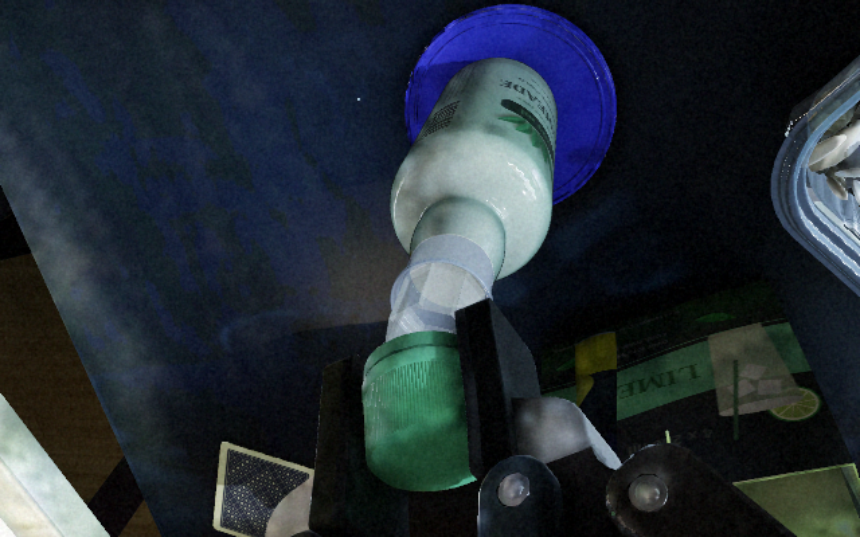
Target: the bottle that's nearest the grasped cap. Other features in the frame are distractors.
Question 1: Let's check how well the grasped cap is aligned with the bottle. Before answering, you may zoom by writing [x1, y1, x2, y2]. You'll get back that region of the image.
[350, 240, 590, 480]
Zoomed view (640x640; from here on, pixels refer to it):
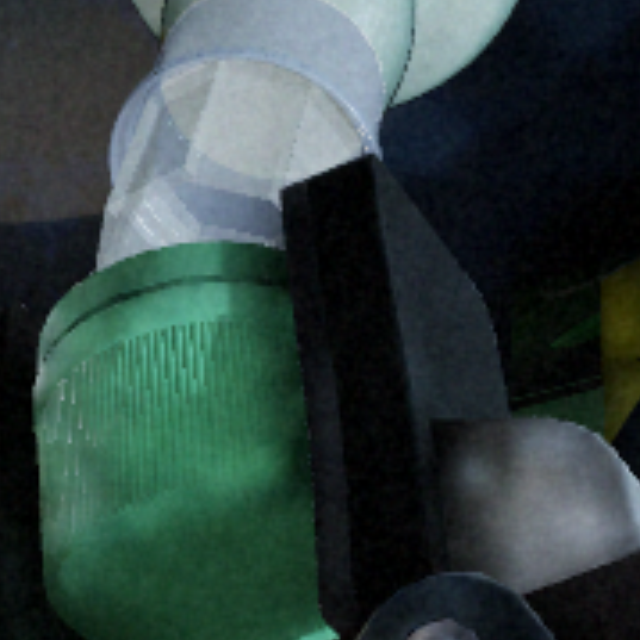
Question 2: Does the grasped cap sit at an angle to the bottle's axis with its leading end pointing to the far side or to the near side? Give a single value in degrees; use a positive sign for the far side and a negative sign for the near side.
-11
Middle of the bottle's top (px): [213, 272]
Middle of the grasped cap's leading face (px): [200, 342]
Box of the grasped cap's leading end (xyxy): [38, 238, 361, 434]
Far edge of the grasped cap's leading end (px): [164, 434]
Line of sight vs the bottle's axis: 38°
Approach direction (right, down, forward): [0.17, -0.50, 0.85]
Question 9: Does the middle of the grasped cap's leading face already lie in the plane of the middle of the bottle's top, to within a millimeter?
No
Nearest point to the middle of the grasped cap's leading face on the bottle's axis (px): [193, 342]
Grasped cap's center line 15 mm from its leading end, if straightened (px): [162, 476]
